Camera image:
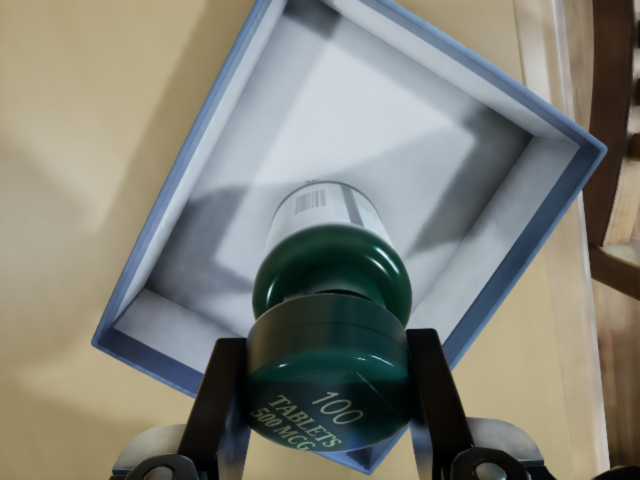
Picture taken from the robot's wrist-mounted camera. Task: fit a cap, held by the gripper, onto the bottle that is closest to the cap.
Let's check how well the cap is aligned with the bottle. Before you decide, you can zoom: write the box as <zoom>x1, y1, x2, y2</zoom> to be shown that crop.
<zoom>180, 210, 430, 460</zoom>
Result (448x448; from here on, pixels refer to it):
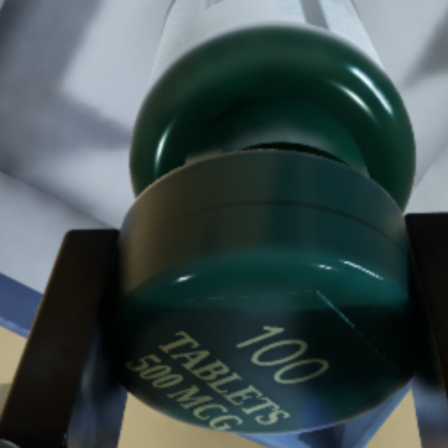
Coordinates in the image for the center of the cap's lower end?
x=263, y=245
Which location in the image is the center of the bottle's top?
x=279, y=238
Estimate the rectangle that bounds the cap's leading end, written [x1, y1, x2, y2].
[118, 145, 406, 327]
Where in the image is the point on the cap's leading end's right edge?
x=407, y=239
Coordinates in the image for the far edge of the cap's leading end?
x=271, y=327
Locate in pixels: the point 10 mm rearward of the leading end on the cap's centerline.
x=264, y=308
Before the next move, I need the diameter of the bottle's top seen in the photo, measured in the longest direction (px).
209
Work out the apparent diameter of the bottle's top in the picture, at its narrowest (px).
187
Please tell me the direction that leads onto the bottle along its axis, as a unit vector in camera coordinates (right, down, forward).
[-0.01, -0.29, 0.96]
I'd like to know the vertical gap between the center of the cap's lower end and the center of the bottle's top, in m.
0.0088
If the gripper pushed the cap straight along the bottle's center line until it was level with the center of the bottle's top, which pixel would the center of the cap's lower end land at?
x=261, y=215
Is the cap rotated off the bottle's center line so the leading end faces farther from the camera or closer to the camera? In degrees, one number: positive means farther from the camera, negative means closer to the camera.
-23
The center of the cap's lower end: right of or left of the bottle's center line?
Left
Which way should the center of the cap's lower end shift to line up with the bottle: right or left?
Right
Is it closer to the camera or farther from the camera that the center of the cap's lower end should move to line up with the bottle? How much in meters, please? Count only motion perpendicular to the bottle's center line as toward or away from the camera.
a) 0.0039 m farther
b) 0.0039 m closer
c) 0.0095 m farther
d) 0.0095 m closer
a
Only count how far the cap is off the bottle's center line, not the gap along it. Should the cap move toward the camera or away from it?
away
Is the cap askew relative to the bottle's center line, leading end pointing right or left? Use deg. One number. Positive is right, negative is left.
2
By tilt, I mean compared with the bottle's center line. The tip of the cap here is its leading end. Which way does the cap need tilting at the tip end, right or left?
Left
